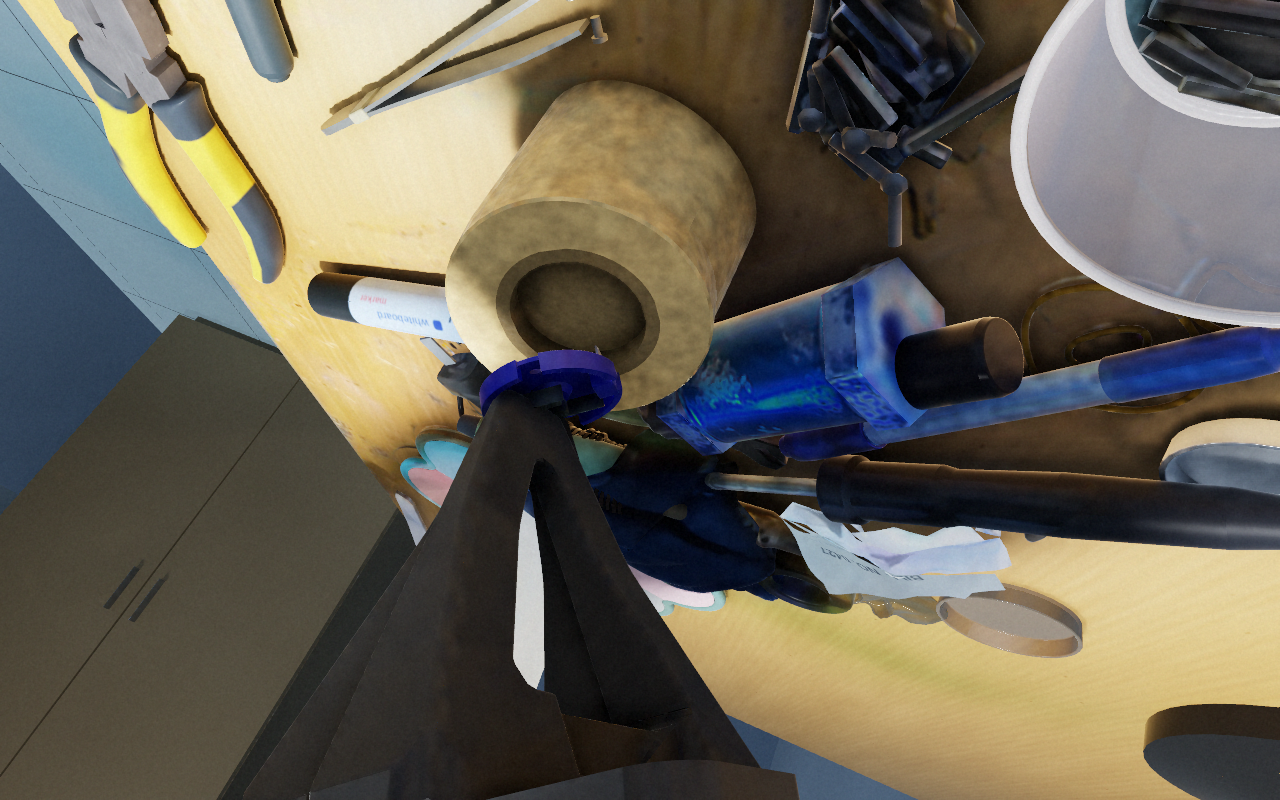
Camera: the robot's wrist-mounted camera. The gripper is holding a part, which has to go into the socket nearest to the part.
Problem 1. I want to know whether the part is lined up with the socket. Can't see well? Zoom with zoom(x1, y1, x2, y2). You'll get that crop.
zoom(380, 90, 680, 390)
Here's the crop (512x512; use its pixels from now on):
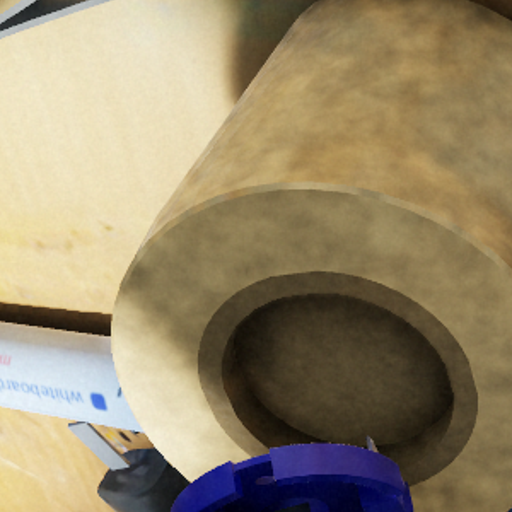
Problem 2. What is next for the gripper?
Tilt the part's rear end 24° left and 12° toward the camera, pivoting on its leading end. Move the part 3.2 mm right and 1.6 mm away from the camera. Then guide it straight in.
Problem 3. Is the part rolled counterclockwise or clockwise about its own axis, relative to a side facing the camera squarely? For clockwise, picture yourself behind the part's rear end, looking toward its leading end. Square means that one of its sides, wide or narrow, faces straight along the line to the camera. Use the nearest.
counterclockwise
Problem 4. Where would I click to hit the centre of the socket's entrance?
(337, 391)
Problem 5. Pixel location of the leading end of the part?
(283, 468)
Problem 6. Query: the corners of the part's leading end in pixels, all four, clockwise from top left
(189, 488), (369, 434), (377, 448), (201, 501)
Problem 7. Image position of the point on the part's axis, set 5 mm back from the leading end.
(290, 506)
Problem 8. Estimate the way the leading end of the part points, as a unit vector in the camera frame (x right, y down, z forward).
[-0.21, -0.88, 0.43]
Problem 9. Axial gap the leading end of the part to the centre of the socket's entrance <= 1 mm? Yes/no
no
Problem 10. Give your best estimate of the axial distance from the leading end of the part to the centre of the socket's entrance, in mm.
17.5
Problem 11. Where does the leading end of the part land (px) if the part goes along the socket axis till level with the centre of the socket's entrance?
(315, 373)
